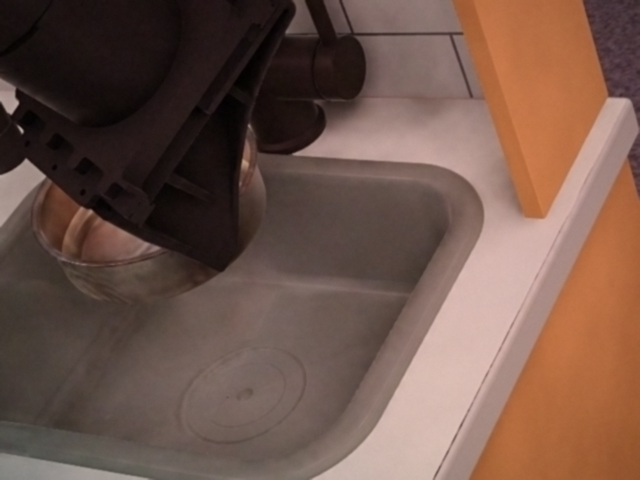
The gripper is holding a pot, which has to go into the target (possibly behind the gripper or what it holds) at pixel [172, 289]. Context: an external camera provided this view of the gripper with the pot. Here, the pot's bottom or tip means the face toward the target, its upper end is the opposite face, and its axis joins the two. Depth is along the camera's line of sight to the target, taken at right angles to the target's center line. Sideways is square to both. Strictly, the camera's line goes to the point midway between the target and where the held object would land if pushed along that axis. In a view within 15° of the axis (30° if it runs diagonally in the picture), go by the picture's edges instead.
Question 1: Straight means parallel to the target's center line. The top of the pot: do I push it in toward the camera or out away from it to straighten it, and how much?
Out away from the camera, 4 degrees
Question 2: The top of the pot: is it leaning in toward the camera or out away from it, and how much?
In toward the camera, 4 degrees
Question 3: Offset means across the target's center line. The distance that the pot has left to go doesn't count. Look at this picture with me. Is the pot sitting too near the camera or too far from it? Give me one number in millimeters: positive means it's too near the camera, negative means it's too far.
-5.2 mm
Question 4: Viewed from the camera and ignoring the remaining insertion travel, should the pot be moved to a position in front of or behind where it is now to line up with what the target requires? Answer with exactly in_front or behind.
in_front
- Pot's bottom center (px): x=167, y=232
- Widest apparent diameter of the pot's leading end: 205 px
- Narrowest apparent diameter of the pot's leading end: 123 px
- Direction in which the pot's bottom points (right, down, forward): [0.28, 0.71, 0.64]
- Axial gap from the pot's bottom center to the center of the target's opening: 23.6 mm
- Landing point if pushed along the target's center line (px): x=188, y=272
